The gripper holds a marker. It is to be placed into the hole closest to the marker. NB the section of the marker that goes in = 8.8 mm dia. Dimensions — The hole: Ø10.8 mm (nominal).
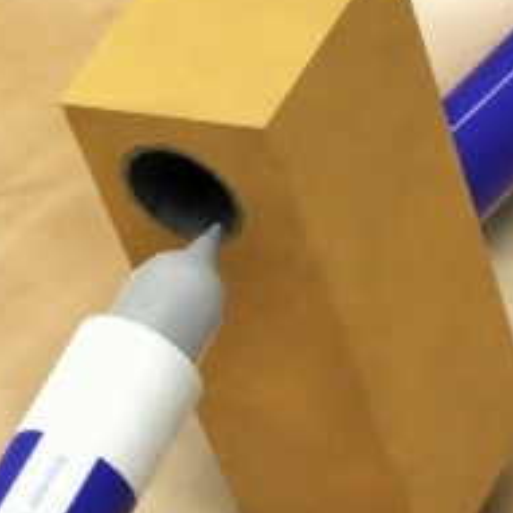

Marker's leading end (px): [218, 226]
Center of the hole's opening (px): [181, 195]
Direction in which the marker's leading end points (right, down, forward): [0.49, -0.77, 0.40]
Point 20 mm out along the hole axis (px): [70, 358]
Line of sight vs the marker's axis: 61°
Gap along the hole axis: 0.17 cm
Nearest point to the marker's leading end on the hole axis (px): [172, 208]
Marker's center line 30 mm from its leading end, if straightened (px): [48, 482]
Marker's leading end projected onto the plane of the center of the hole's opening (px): [227, 213]
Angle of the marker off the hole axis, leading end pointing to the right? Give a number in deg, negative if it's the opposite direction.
-3
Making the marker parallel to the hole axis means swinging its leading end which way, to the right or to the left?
Right
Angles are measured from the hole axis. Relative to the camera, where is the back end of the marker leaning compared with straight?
Away from the camera
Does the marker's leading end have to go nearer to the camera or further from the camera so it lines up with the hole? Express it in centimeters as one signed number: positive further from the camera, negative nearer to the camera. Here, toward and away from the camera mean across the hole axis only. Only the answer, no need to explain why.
0.16
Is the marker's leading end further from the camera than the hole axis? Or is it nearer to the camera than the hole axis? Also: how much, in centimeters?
Nearer, 0.16 cm
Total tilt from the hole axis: 6°
